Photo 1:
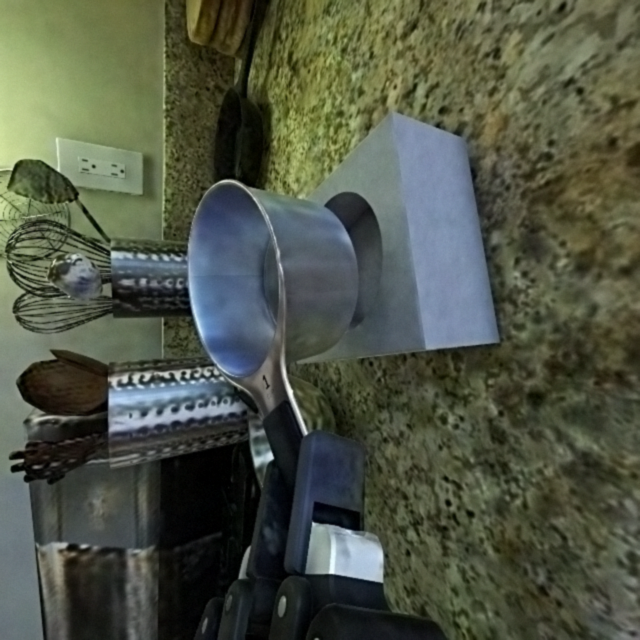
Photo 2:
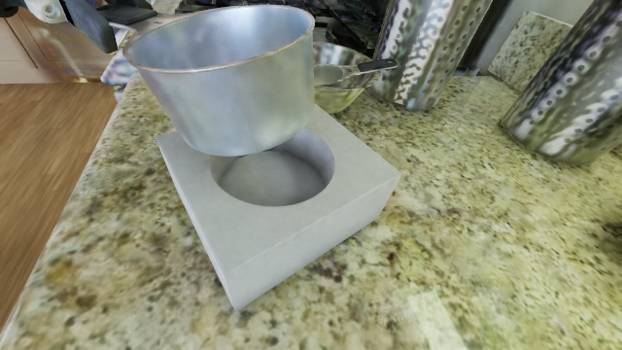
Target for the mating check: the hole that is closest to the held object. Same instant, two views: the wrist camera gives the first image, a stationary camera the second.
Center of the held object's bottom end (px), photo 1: (304, 280)
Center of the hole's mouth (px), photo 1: (336, 264)
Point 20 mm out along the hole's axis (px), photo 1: (307, 262)
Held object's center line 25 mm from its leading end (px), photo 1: (264, 282)
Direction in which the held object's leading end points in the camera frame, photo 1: [0.74, -0.11, 0.66]
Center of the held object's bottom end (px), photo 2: (249, 113)
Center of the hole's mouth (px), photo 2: (274, 156)
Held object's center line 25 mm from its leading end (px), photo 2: (237, 73)
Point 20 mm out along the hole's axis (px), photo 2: (275, 133)
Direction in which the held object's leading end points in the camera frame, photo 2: [0.09, 0.68, 0.72]
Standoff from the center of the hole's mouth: 28.7 mm
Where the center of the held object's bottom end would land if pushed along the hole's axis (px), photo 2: (251, 149)
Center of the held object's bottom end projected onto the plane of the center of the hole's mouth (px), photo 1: (348, 282)
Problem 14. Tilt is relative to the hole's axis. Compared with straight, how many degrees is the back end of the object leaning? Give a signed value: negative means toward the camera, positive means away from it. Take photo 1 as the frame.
-12°
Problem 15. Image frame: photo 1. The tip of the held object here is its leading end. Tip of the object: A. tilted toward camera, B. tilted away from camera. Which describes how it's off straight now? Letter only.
B
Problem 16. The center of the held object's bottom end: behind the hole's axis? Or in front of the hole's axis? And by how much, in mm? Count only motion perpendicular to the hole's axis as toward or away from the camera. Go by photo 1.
13.7 mm in front
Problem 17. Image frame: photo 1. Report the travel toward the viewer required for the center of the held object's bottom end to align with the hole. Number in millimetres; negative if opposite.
-13.7
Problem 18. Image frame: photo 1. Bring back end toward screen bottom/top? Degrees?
Toward screen top, 3°
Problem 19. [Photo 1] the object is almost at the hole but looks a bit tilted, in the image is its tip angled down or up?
its tip is angled up.
